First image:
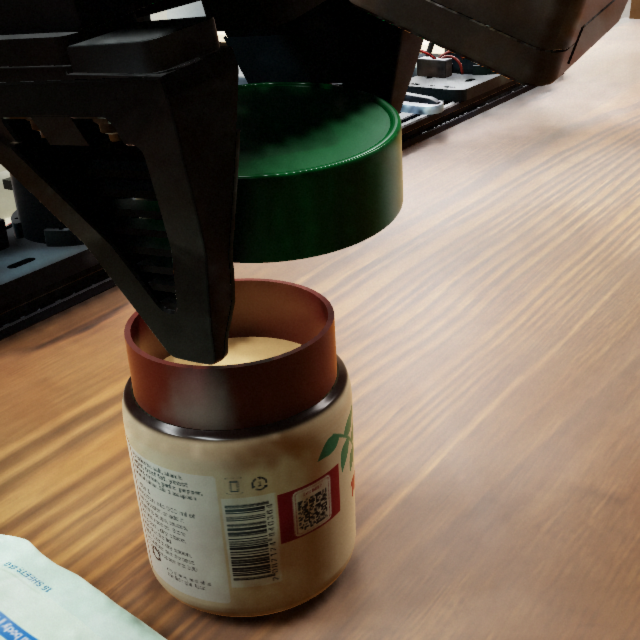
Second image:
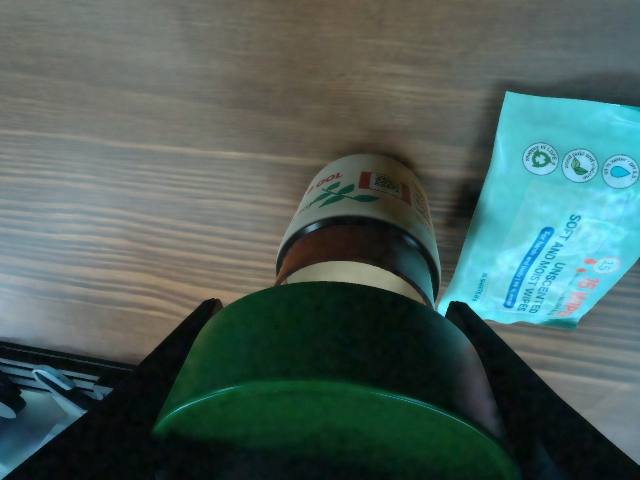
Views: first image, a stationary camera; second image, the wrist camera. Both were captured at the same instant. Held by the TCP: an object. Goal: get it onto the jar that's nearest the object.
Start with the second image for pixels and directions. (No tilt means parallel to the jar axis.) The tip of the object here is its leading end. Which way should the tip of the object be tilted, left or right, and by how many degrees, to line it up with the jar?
Right, 5 degrees
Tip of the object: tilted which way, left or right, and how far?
5° to the left
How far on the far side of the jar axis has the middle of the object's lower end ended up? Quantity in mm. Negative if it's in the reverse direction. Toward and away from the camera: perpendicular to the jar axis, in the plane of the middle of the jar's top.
-17
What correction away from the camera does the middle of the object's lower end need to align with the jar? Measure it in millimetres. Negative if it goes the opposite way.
+17
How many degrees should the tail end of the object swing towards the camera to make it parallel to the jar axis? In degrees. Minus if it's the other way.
-4
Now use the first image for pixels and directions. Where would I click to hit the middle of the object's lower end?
(271, 200)
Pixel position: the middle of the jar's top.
(229, 318)
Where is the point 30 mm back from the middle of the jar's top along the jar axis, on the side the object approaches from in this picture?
(220, 217)
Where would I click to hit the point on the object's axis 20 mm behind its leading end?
(264, 125)
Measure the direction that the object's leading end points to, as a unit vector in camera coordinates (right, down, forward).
[0.05, 0.85, 0.53]
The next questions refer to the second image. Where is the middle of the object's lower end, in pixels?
(332, 394)
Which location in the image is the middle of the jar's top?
(348, 322)
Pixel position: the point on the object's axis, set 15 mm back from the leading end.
(327, 464)
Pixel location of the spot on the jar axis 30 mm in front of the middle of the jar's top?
(336, 404)
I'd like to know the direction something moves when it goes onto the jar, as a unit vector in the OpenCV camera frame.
[0.18, -0.57, 0.80]
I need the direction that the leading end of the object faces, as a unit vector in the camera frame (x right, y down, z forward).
[0.09, -0.52, 0.85]
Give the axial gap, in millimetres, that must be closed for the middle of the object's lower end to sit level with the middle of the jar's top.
37 mm
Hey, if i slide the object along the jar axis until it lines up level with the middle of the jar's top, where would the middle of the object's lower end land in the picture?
(349, 286)
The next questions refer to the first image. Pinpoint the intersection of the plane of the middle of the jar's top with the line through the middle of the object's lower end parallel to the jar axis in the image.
(280, 331)
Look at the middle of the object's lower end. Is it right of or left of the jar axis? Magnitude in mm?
right, 14 mm
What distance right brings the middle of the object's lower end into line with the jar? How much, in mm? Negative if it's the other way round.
-14
